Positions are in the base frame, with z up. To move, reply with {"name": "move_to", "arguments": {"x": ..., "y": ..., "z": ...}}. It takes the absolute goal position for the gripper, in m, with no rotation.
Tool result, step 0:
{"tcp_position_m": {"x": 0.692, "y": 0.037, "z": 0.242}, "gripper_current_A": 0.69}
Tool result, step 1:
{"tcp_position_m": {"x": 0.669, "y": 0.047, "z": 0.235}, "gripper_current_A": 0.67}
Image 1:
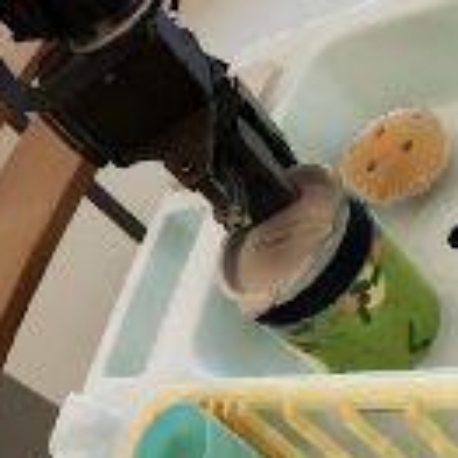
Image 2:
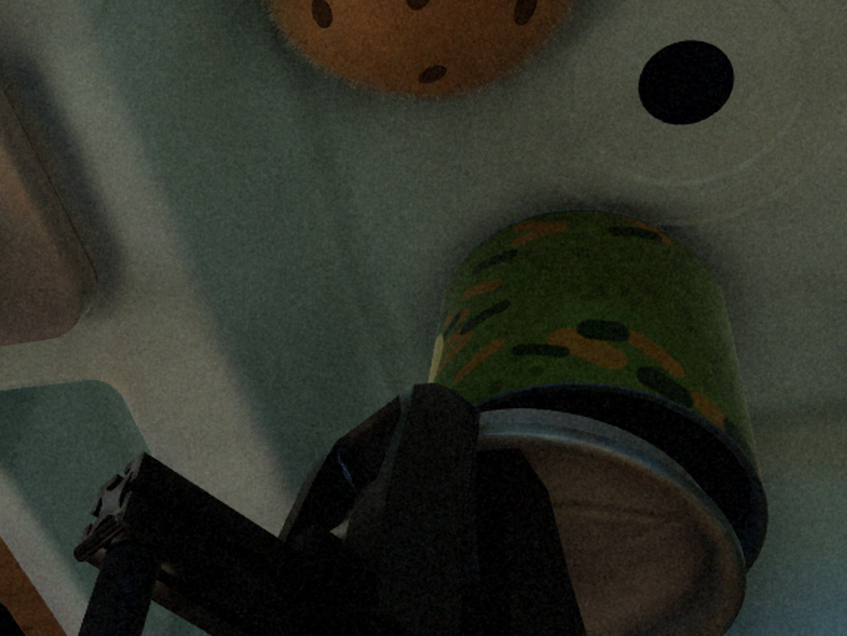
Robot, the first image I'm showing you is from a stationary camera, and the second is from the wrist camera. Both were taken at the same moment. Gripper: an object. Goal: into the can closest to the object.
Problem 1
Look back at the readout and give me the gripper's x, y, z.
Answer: {"x": 0.669, "y": 0.047, "z": 0.235}
